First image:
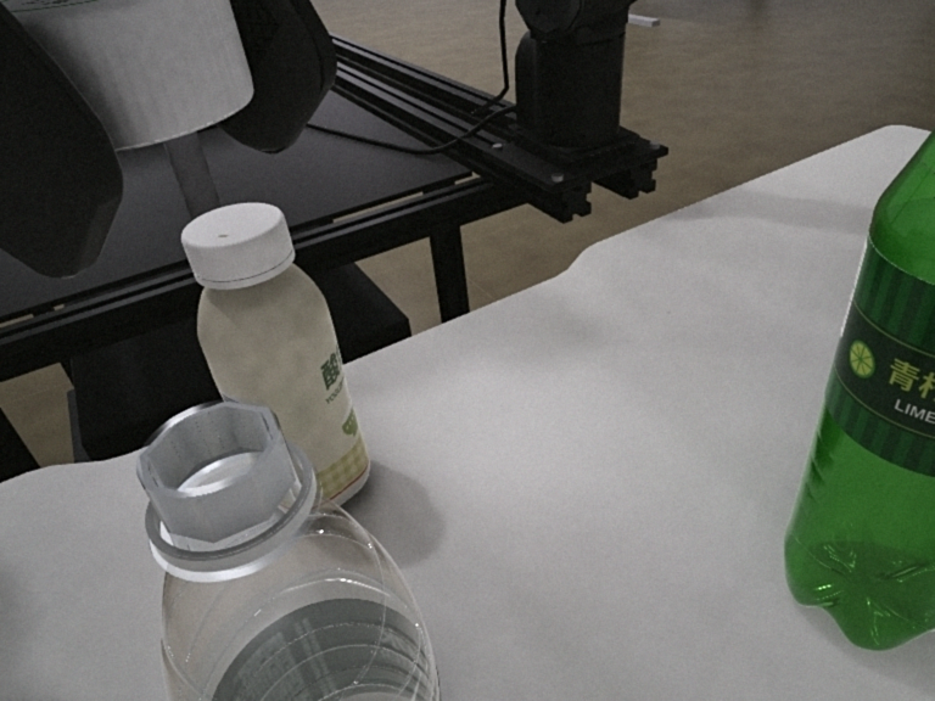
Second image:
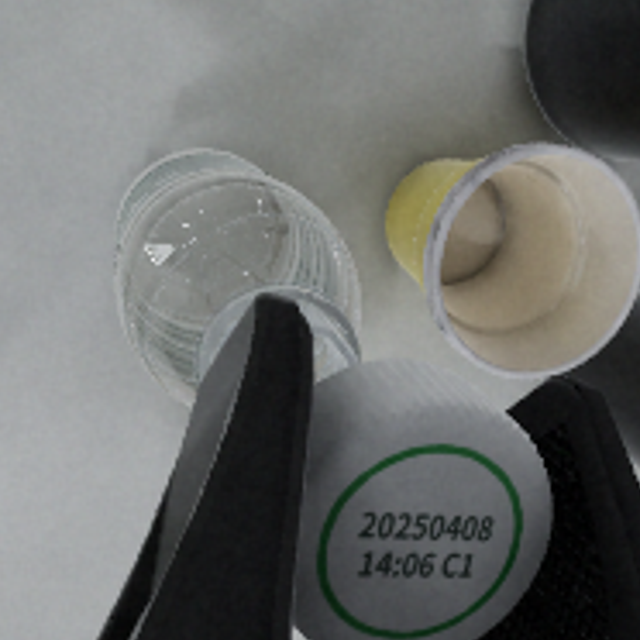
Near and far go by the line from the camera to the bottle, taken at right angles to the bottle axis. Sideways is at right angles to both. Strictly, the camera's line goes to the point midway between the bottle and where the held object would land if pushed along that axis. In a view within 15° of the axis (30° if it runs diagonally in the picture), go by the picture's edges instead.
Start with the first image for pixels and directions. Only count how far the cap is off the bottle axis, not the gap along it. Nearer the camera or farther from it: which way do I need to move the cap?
Farther from it.

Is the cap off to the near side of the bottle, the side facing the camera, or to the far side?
near

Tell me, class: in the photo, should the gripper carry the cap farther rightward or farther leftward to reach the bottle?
It should carry it farther leftward.

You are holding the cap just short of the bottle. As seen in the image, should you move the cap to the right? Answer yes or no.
No

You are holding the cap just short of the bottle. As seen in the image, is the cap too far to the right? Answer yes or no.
Yes
